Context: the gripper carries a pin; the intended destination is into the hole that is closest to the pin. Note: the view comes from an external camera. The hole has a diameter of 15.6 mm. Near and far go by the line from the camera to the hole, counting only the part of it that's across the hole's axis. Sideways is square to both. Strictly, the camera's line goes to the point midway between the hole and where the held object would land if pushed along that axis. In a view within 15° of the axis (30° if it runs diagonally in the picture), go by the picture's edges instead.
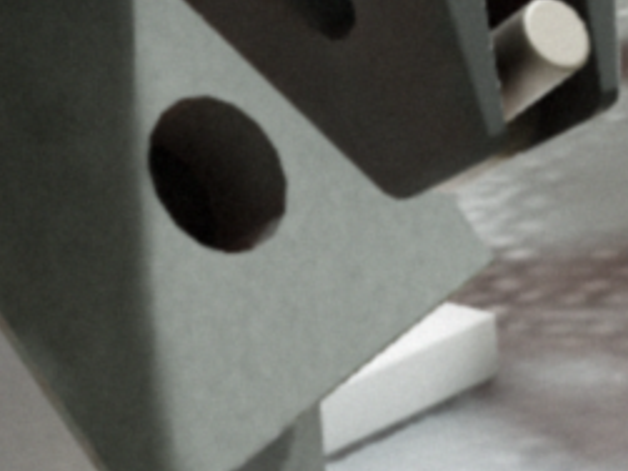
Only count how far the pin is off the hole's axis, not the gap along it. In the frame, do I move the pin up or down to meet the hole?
up
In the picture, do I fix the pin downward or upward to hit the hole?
Fix it upward in the picture.
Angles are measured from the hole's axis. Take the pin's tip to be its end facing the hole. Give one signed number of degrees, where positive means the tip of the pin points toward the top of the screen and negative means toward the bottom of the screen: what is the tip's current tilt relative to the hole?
-5
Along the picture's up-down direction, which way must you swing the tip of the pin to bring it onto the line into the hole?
Upward
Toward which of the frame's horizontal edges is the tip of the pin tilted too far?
Toward the bottom edge
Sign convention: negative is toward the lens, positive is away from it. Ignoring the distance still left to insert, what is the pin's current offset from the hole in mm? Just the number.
-6.3
